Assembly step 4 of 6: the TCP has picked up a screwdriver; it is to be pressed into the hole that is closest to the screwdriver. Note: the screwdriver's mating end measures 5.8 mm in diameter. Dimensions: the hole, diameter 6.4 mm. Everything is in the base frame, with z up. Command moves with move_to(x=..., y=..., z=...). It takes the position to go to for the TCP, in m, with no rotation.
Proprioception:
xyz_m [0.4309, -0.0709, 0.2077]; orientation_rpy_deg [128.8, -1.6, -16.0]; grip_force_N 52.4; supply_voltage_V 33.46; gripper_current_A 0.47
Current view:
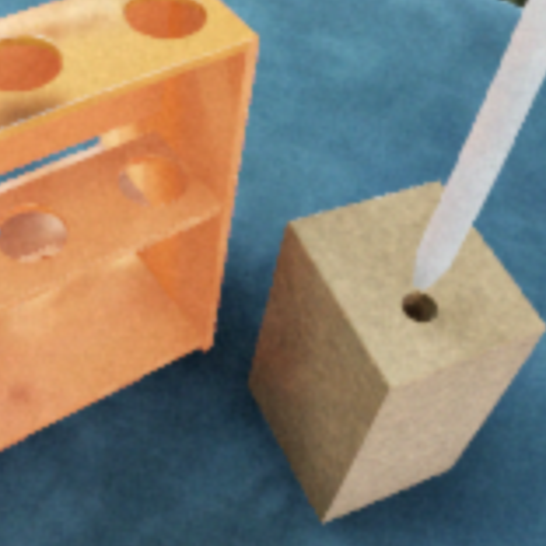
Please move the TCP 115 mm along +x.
move_to(x=0.5459, y=-0.0709, z=0.2077)
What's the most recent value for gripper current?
0.47 A
